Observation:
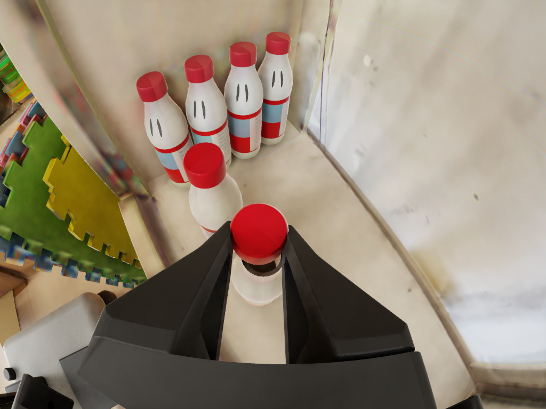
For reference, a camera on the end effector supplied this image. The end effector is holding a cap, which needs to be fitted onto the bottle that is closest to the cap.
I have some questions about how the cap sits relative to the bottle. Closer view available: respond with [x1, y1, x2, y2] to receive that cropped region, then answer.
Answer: [210, 200, 320, 310]
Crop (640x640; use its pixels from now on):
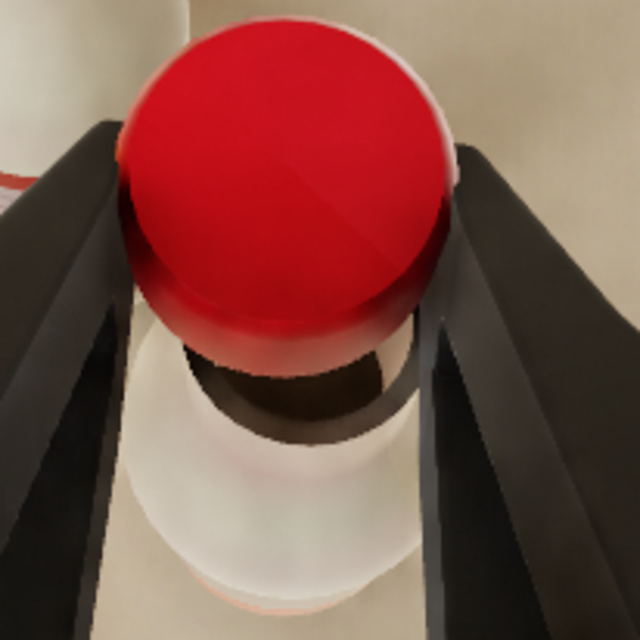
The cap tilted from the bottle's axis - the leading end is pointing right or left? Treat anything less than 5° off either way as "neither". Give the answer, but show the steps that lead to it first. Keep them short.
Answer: Leading end at (282, 222)
10 mm back along its center line: (285, 184)
If it were straight, that would be at (284, 181)
The difference has a component of 0.9 px right
At about 13.74 px/mm, that's 0.9 / 13.74 = 0.1 mm
Its back end leans asin(0.1 / 10) = 1° that way, so its leading end points left
Answer: neither
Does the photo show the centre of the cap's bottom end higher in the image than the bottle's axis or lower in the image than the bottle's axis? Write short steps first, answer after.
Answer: Leading end at (282, 222), bottle at (309, 319)
Gap along the axis ≈ 6.4 mm
Pushed straight on, it lands at (281, 244)
Its miss has a component of 74.1 px up in the image
Scale that way ≈ 11.66 px/mm
Offset = 74.1 / 11.66 = 6.4 mm
Answer: higher
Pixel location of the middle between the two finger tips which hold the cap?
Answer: (283, 192)
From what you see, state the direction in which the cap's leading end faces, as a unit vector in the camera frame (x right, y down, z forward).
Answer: [-0.08, 0.40, 0.91]
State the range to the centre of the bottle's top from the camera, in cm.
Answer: 12.1 cm
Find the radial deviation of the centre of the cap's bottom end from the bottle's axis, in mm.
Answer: 6.8 mm
